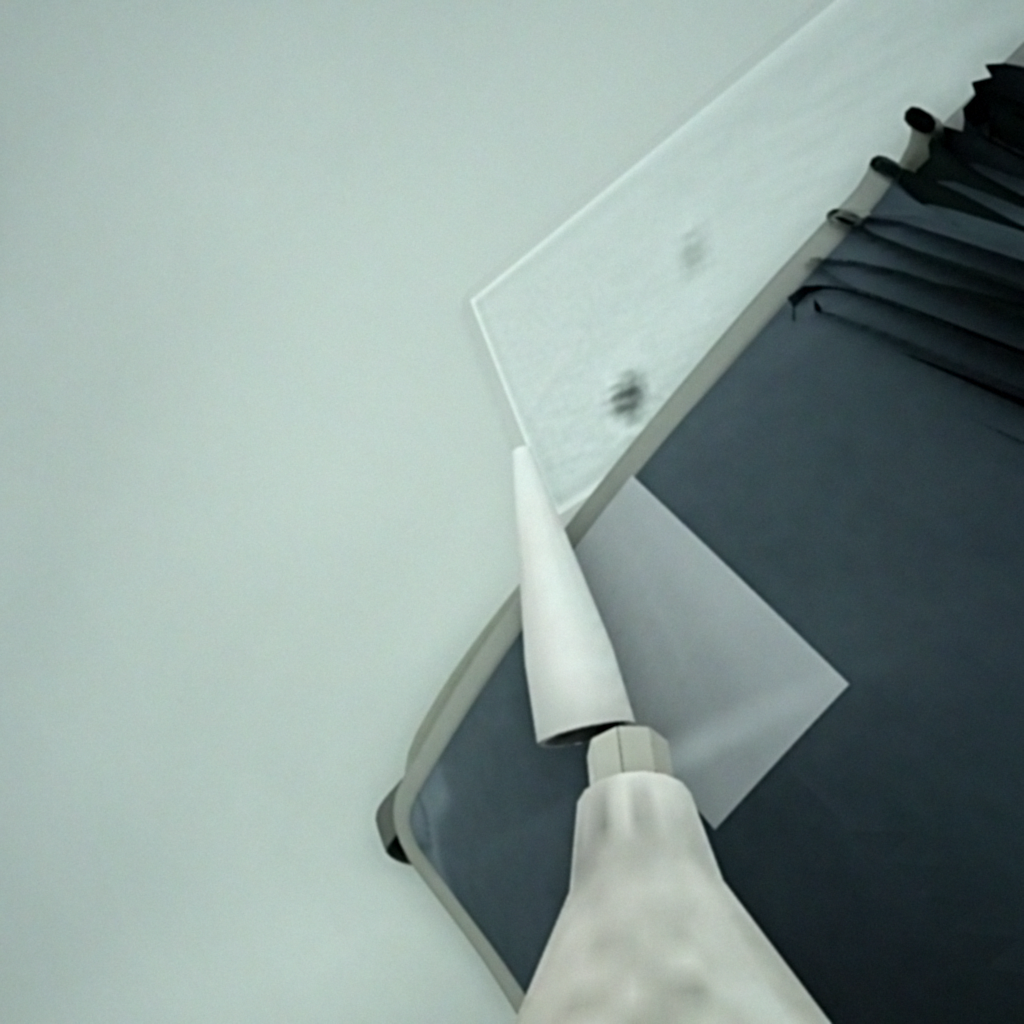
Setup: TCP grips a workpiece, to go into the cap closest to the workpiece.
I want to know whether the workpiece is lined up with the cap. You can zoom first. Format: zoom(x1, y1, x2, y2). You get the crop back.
zoom(470, 594, 900, 1024)
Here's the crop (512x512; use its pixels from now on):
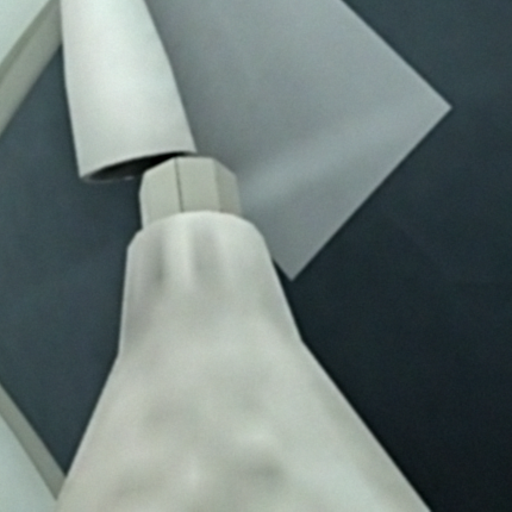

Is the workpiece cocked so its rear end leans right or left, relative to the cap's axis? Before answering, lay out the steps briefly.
Leading end at (186, 184)
30 mm back along its center line: (220, 438)
If it were straight, that would be at (252, 455)
The difference has a component of 28.3 px left
At about 9.44 px/mm, that's 28.3 / 9.44 = 3.0 mm
Its rear end leans asin(3.0 / 30) = 6° that way, so its leading end points right
Answer: Left

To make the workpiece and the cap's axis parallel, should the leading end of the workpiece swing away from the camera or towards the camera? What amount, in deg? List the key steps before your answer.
If it were straight, the workpiece would be seen about 82° from end-on
It's seen about 56° from end-on
Its rear end leans 82 - 56 = 26° towards the camera, so its leading end points away from the camera
Answer: Towards, 26°

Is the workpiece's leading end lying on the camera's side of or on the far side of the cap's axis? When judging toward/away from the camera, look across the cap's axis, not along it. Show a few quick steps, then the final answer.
Leading end at (186, 184), cap at (138, 167)
Gap along the axis ≈ 4.5 mm
Pushed straight in, it lands at (177, 148)
Its miss has a component of 9.9 px towards the camera
Scale that way ≈ 1.29 px/mm
Offset = 9.9 / 1.29 = 7.7 mm
Answer: Camera's side
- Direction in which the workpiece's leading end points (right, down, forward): [-0.02, -0.65, 0.76]
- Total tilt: 27°
